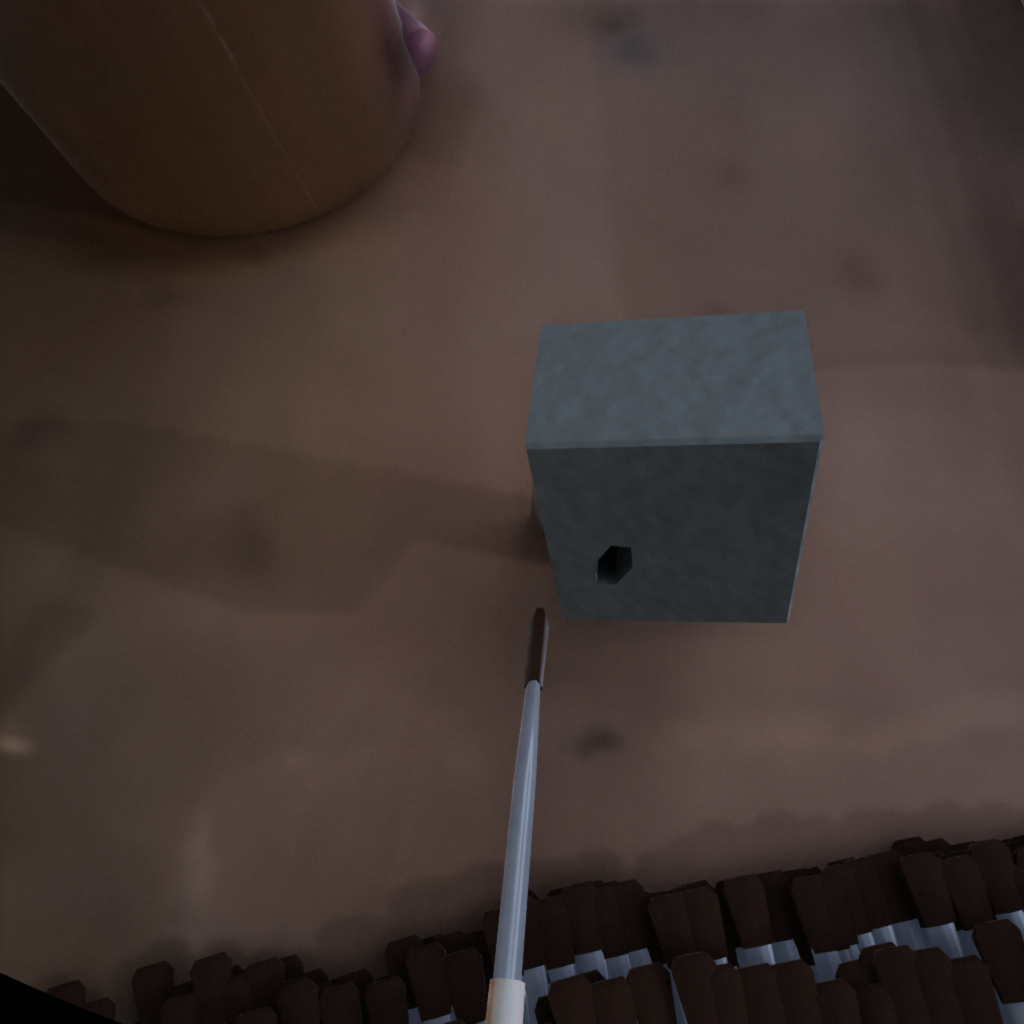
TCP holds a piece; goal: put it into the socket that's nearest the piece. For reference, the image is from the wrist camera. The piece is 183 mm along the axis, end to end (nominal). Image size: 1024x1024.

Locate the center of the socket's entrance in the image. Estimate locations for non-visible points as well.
x=613, y=565
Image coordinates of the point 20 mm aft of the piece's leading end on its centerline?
x=526, y=769
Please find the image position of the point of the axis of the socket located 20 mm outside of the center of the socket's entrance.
x=606, y=704
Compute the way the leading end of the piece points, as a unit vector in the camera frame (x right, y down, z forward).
[0.10, -0.79, 0.60]
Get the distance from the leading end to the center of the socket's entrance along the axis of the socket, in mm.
9 mm
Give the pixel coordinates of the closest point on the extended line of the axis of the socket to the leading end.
x=610, y=624
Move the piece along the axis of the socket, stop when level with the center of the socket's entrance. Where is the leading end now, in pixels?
x=545, y=557
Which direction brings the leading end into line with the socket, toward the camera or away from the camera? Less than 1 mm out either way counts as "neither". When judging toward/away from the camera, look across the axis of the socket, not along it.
neither
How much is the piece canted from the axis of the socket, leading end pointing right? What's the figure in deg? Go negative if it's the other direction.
-1.0
